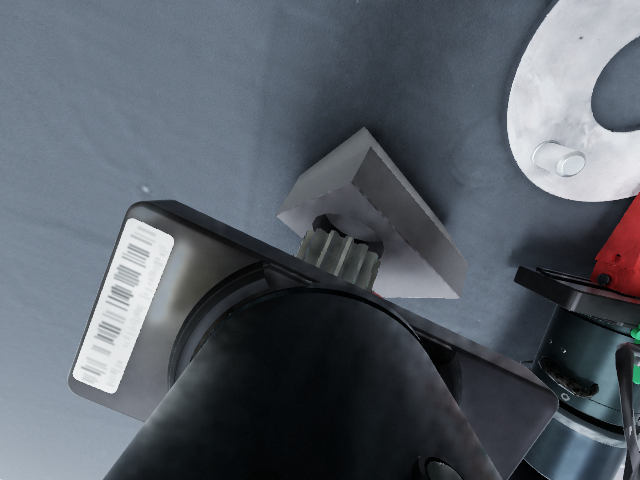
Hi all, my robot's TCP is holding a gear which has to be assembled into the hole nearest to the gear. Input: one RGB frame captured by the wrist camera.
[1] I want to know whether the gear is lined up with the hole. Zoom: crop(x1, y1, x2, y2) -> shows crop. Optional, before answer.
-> crop(240, 160, 380, 300)
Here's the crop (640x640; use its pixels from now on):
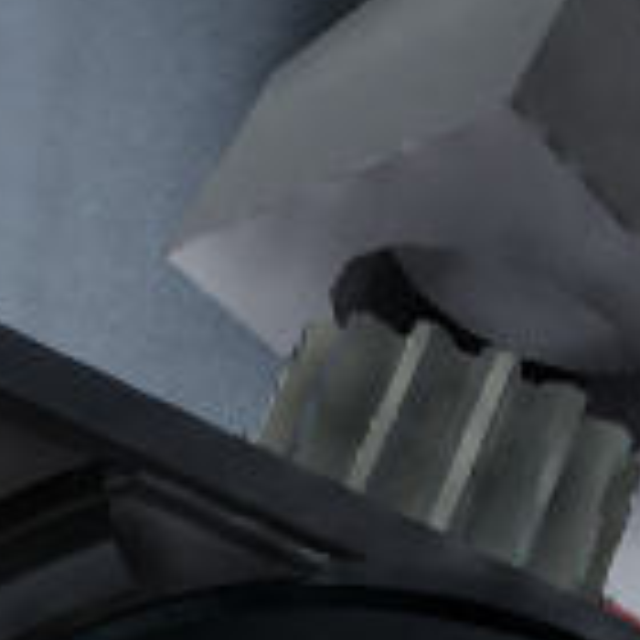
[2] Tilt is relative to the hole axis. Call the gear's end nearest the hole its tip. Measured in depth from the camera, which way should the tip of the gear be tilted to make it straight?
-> Away from the camera
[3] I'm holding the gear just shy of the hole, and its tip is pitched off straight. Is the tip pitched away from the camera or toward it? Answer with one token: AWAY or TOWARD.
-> TOWARD
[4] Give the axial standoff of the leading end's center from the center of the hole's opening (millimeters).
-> 9.7
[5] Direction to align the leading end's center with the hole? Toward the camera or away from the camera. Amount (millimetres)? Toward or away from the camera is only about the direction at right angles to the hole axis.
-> 5.0 mm away
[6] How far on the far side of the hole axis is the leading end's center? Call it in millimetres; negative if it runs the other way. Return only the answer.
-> -5.0
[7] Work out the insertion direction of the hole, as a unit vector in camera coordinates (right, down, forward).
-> [0.42, -0.78, 0.46]
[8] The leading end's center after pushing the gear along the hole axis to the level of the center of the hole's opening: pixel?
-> (498, 344)
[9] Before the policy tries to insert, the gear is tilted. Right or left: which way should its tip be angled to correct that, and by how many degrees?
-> Right, 3 degrees
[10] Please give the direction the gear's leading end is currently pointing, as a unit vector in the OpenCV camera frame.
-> [0.38, -0.85, 0.35]
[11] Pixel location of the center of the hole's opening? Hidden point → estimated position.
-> (489, 363)
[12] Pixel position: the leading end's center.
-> (466, 409)
